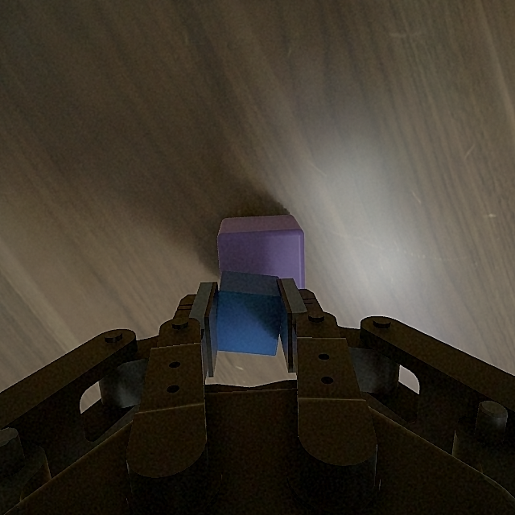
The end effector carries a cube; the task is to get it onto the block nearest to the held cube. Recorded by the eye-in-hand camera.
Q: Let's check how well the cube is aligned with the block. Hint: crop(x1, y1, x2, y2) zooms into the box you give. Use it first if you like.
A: crop(140, 180, 340, 380)
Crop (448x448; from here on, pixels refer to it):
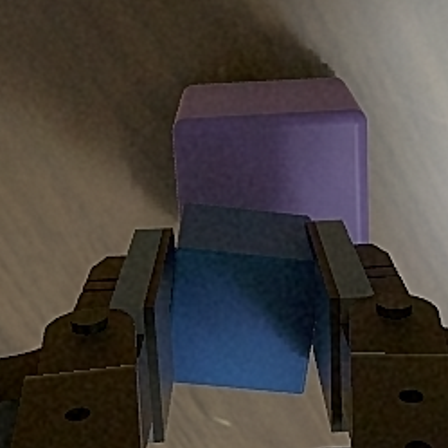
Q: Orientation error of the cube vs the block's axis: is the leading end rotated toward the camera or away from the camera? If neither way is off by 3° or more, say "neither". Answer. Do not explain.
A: neither
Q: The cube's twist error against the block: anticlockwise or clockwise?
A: The twist error is clockwise.
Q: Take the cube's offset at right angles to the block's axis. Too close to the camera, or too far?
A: Too far.
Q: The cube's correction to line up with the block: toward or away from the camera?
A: Toward
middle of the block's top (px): (274, 210)
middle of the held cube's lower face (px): (239, 267)
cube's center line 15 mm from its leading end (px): (240, 299)
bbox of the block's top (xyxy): [172, 113, 368, 301]
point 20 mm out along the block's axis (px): (278, 245)
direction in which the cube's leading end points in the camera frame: [-0.04, -0.28, 0.96]
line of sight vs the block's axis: 20°
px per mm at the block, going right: 4.6
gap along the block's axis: 17.2 mm
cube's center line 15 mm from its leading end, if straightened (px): (240, 300)
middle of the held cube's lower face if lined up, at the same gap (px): (277, 240)
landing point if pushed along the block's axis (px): (239, 236)
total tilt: 1°
